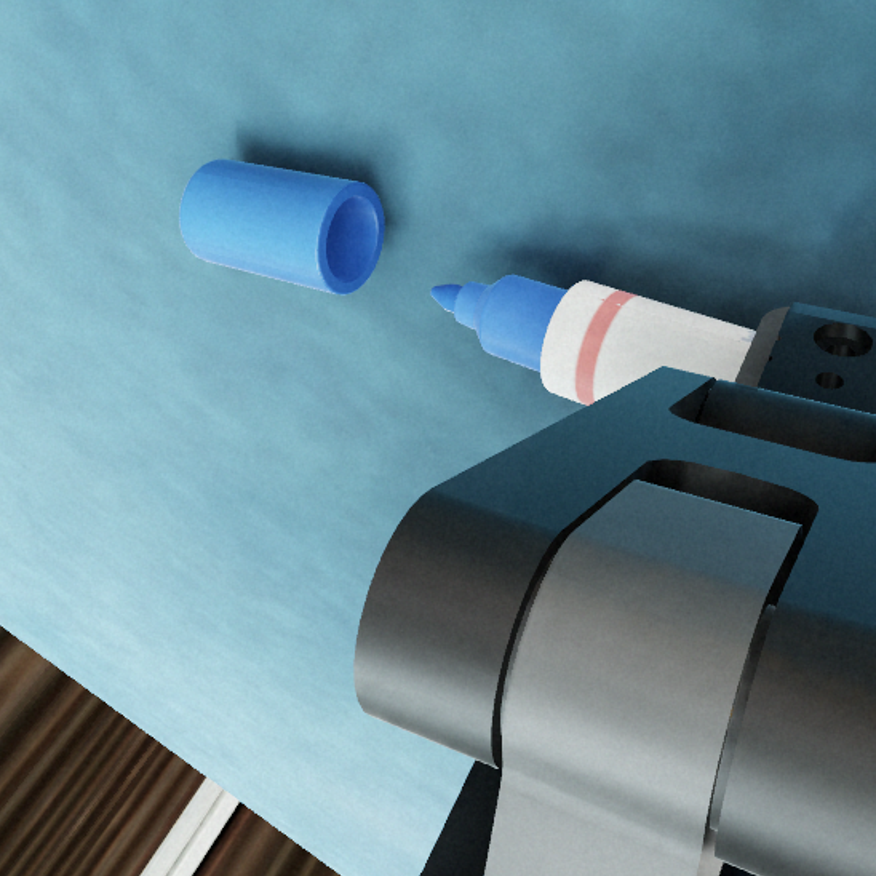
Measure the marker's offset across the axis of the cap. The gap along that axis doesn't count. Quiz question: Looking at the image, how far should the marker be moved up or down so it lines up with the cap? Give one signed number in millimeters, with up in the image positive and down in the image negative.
+5.5 mm
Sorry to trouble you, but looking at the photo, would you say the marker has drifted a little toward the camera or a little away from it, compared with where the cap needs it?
away
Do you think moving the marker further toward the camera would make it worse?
No
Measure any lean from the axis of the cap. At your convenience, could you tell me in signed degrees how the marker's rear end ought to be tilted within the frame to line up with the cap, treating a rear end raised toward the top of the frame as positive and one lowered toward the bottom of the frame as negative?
+4.6°
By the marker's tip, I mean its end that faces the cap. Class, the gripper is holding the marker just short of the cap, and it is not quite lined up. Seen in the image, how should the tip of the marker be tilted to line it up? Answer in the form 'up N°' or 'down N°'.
down 4.6°
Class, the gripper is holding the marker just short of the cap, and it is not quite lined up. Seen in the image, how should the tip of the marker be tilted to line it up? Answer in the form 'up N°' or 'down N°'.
down 4.6°
